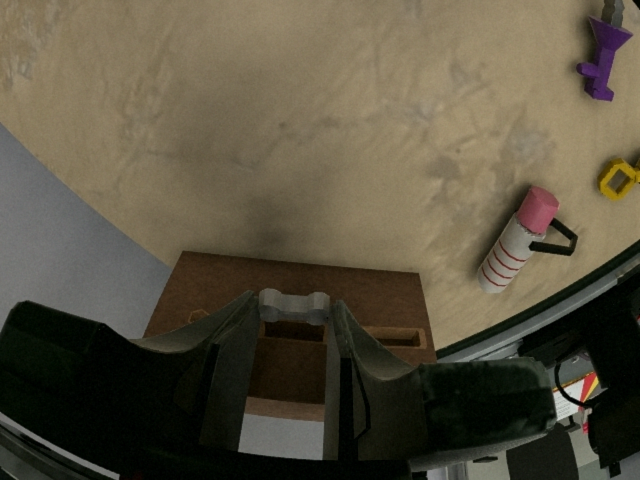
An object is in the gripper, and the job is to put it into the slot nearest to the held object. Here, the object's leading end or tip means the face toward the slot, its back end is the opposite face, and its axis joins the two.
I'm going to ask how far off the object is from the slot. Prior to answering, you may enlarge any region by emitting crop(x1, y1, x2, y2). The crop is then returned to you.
crop(210, 260, 330, 380)
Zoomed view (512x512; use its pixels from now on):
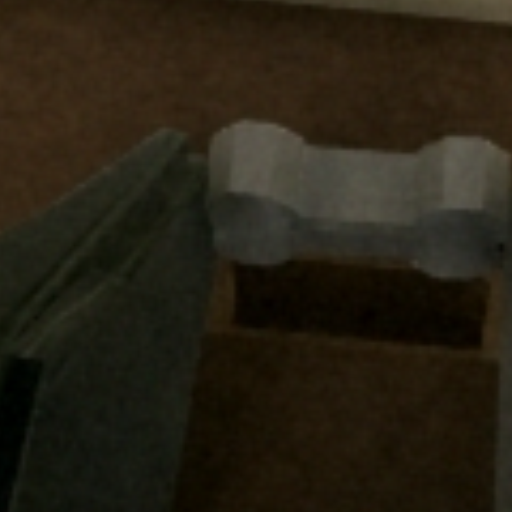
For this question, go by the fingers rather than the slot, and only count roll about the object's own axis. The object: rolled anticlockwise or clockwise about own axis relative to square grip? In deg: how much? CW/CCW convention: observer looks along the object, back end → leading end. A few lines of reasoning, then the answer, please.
Across its leading end, its midline runs from [231, 225] to [484, 243]
Square in the fingers, that would run from [231, 223] to [484, 246]
So it's rolled about 1° anticlockwise
Answer: Anticlockwise, 1°
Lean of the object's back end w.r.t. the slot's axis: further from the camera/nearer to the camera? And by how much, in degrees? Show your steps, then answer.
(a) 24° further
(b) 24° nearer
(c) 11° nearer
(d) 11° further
If it were straight, the object would be seen about 35° from end-on
It's seen about 24° from end-on
Its back end leans 35 - 24 = 11° nearer to the camera, so its leading end points further from the camera
Answer: c
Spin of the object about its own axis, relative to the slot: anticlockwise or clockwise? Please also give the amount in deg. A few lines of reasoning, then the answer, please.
Across its leading end, its midline runs from [231, 225] to [484, 243]
Matched to the slot, that would run from [232, 221] to [484, 247]
So it's rolled about 2° anticlockwise
Answer: Anticlockwise, 2°
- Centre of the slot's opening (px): [357, 301]
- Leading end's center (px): [357, 235]
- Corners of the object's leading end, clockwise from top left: [236, 187], [485, 204], [483, 283], [226, 265]
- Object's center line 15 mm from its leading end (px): [358, 177]
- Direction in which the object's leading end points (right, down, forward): [-0.08, 0.62, 0.78]
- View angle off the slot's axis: 32°
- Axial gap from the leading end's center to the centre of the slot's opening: 15.0 mm
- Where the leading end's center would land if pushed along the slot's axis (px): [355, 304]
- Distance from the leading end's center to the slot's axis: 0.4 mm
